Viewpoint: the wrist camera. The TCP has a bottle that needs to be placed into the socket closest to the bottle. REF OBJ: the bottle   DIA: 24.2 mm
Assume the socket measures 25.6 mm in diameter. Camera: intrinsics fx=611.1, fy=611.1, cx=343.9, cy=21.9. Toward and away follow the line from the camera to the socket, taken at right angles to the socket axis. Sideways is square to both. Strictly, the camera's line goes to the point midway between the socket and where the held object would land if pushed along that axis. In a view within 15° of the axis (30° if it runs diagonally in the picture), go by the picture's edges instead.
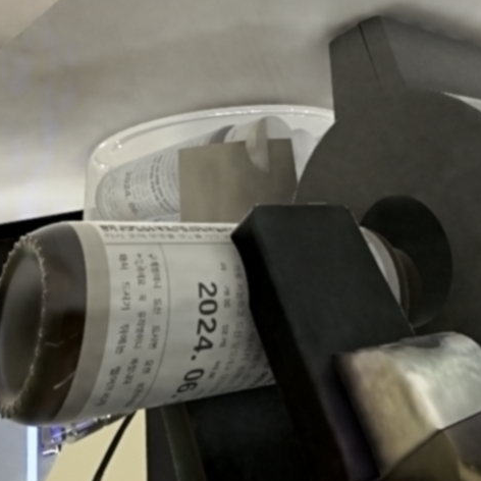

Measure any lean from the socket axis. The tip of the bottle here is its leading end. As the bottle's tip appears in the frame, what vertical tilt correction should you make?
Tip tilted up
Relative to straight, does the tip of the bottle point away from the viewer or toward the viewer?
toward
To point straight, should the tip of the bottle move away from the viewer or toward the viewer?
away
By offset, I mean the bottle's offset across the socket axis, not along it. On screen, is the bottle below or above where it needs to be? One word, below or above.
below
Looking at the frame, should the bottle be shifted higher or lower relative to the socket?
Higher
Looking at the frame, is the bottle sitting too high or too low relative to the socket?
Too low
